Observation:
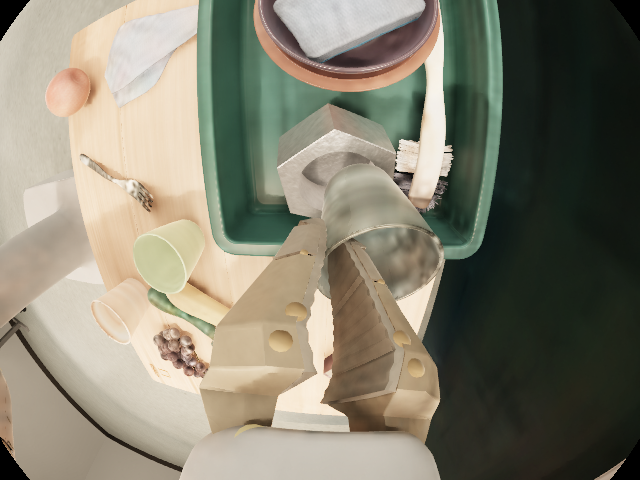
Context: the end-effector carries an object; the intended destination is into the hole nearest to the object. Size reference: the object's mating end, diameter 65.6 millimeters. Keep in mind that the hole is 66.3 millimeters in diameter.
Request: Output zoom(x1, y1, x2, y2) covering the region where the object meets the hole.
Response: zoom(260, 130, 490, 360)
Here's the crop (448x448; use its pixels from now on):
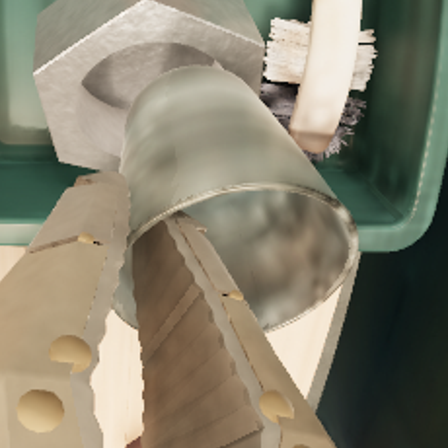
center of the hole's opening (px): (154,107)
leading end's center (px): (192,121)
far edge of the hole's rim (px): (167,158)
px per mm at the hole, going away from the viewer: 1.8
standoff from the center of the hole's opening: 5.3 mm
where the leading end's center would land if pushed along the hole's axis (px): (190,112)
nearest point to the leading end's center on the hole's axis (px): (156,116)
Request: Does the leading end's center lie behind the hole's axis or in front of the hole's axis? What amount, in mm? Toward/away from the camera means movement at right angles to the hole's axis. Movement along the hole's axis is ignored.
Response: 7.1 mm behind
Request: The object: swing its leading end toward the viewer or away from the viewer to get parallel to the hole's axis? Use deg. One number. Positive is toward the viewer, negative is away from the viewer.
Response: 8
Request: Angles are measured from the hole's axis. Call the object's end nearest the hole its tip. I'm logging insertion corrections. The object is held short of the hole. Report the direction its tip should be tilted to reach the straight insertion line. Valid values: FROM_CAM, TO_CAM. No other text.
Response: TO_CAM
